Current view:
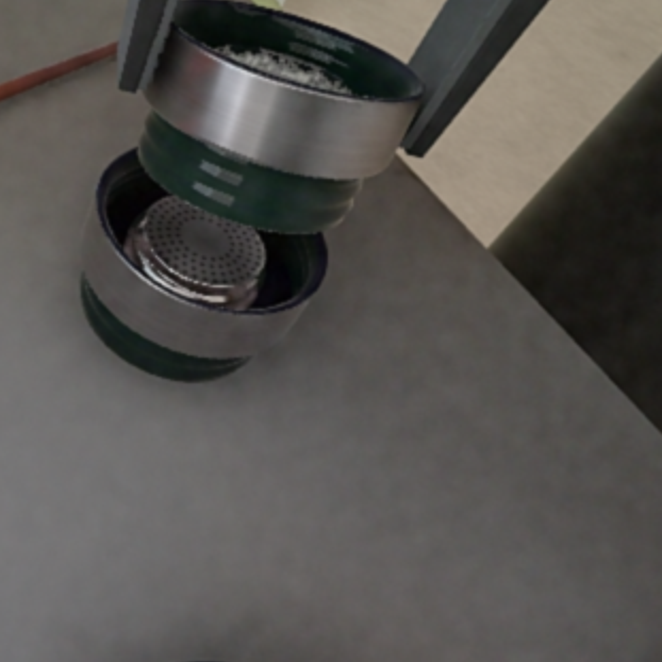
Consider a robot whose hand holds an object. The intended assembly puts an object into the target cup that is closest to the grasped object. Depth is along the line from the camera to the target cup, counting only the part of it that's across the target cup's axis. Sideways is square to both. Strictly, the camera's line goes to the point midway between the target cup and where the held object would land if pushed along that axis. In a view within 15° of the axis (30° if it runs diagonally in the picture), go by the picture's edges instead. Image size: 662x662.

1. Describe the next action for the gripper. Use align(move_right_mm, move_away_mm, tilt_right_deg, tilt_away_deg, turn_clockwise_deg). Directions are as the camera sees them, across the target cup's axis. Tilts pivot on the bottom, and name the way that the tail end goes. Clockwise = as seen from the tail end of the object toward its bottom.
align(-1.2, -9.4, 6, -14, 0)
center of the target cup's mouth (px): (213, 220)
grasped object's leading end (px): (240, 178)
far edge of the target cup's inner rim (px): (244, 160)
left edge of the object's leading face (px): (141, 143)
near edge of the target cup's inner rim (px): (177, 292)
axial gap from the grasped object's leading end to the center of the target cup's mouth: 9.5 mm
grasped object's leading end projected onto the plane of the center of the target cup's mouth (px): (227, 204)
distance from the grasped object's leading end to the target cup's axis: 9.5 mm
